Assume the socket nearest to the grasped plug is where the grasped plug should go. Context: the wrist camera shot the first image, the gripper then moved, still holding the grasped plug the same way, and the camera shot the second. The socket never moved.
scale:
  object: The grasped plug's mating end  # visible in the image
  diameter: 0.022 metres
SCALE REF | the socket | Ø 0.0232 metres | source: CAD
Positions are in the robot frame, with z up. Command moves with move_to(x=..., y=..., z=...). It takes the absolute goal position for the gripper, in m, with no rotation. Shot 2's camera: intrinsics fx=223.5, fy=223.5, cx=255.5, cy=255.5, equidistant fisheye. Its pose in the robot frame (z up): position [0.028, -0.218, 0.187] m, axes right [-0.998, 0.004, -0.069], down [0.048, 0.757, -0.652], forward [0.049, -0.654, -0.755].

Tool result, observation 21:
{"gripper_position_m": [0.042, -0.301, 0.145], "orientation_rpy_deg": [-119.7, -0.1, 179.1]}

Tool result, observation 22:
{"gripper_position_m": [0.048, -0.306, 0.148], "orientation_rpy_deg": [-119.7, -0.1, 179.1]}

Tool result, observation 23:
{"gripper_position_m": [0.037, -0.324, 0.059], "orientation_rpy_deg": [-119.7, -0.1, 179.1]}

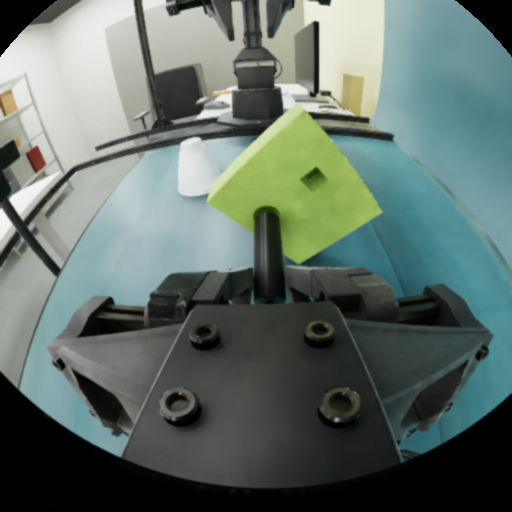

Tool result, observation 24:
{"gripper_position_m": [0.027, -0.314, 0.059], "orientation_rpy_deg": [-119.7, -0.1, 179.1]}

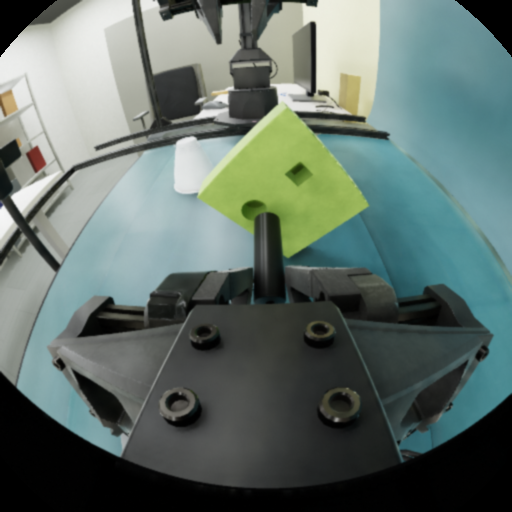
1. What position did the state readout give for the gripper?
[0.027, -0.314, 0.059]
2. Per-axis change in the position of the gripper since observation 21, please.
[-0.015, -0.013, -0.086]
